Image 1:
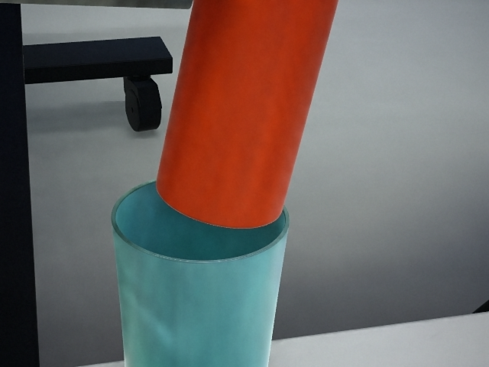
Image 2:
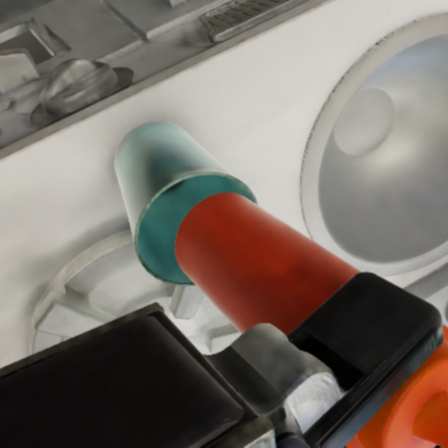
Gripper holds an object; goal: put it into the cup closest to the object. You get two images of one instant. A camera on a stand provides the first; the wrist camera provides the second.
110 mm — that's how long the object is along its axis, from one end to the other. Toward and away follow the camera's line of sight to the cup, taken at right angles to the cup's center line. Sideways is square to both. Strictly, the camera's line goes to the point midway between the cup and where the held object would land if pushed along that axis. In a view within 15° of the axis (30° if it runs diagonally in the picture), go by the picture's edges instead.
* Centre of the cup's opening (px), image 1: [200, 215]
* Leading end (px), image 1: [218, 198]
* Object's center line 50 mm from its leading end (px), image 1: [260, 20]
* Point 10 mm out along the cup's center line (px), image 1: [201, 182]
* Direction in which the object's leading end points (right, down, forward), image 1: [-0.22, 0.88, 0.42]
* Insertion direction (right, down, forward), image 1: [-0.04, 0.88, 0.48]
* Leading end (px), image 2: [217, 236]
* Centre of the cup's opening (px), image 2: [200, 231]
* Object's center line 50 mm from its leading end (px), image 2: [306, 310]
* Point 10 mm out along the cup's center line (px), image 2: [209, 246]
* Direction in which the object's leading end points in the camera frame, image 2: [-0.51, -0.31, 0.80]
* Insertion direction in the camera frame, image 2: [-0.35, -0.41, 0.84]
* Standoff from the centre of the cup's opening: 5.4 mm
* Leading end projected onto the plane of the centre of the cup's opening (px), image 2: [212, 228]
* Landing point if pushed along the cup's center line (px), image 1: [218, 215]

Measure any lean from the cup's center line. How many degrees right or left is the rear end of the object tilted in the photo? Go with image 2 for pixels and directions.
11° right.

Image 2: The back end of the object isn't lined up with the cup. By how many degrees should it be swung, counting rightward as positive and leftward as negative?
-11°

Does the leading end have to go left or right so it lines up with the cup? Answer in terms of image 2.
Left
